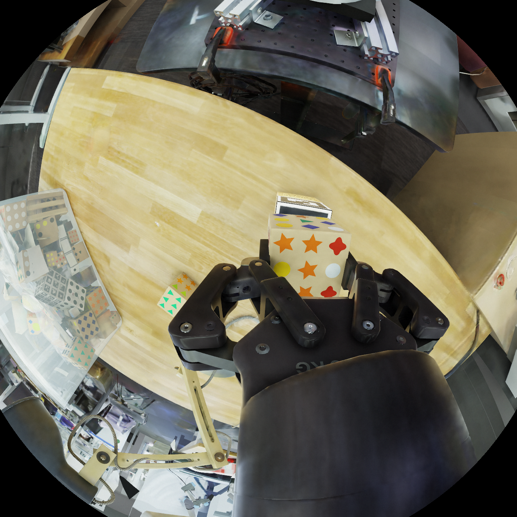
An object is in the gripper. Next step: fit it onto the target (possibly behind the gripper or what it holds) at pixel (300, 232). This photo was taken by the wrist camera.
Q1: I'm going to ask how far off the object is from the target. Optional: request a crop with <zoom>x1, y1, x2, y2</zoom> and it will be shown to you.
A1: <zoom>230, 170, 360, 300</zoom>
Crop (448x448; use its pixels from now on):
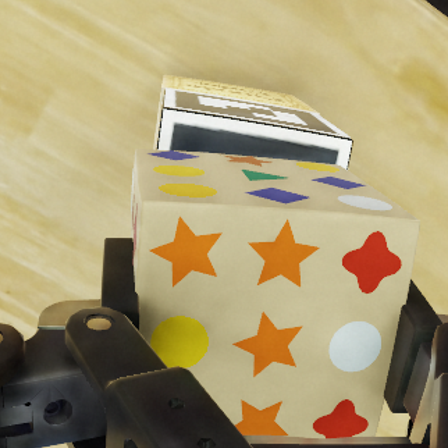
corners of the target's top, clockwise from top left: (161, 106), (355, 138), (315, 317), (135, 291)
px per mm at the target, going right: 3.5
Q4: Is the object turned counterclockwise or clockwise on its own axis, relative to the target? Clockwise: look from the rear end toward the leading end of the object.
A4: counterclockwise
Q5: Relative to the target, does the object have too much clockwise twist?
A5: No.
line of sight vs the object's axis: 20.0°
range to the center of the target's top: 20.6 cm
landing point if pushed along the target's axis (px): (228, 244)
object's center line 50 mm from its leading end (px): (264, 330)
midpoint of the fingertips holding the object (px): (245, 273)
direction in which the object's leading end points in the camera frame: [0.03, -0.38, 0.93]
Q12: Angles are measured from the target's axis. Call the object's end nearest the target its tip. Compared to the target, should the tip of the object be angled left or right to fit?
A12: Right.
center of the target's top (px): (243, 216)
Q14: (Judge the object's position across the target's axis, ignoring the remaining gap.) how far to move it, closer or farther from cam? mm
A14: closer, 7 mm
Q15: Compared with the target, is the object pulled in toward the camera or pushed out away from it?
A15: Pushed out
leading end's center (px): (231, 256)
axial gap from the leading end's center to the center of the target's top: 11 mm
